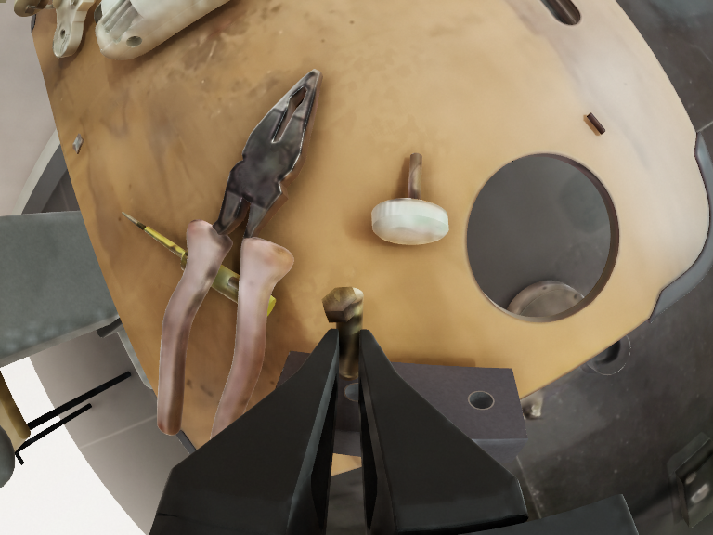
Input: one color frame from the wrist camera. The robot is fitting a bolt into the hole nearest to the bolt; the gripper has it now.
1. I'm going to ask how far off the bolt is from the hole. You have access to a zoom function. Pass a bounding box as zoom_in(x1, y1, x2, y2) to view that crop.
zoom_in(290, 290, 430, 430)
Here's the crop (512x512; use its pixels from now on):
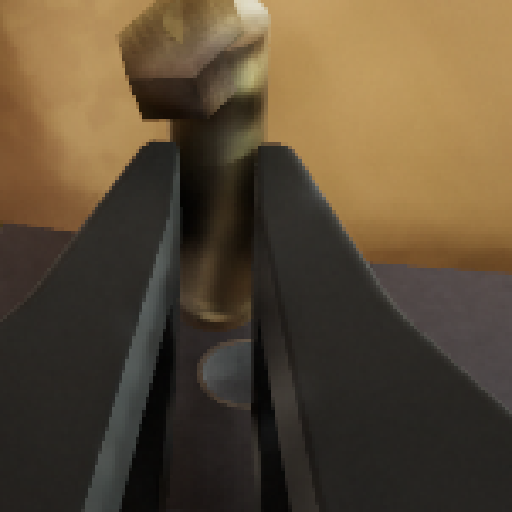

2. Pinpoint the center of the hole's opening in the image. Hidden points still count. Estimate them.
(248, 373)

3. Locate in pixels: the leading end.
(215, 308)

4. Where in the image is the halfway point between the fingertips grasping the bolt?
(217, 194)

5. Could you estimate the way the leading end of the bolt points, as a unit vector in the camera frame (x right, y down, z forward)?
[0.00, 0.81, 0.59]

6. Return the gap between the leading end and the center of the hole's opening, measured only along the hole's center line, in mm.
9 mm

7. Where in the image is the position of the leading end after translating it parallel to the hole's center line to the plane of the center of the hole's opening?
(216, 359)

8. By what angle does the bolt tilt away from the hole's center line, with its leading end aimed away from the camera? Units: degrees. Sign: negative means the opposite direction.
4

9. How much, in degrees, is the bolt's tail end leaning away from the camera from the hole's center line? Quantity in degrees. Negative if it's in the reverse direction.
-4

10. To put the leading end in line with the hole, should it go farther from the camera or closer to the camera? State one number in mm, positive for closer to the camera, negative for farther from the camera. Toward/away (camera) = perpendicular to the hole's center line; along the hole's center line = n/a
2

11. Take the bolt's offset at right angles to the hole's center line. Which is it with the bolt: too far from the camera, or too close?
Too far from the camera, 2 mm.

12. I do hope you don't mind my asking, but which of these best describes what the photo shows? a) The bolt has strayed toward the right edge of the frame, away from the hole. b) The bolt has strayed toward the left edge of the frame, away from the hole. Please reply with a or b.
b

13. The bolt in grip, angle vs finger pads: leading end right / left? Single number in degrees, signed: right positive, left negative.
1
